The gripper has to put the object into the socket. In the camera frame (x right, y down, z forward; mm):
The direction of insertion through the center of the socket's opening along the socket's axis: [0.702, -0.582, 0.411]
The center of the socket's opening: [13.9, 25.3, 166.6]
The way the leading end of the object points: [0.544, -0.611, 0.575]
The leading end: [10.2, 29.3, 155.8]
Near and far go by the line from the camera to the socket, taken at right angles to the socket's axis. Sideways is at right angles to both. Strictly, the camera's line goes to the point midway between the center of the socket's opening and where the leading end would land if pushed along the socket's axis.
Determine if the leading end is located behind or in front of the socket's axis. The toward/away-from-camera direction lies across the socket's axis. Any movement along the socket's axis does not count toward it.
in front

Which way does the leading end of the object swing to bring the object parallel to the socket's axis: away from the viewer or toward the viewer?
toward

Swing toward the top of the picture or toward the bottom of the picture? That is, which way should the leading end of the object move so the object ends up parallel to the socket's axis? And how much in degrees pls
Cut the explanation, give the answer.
down, 9.0 degrees
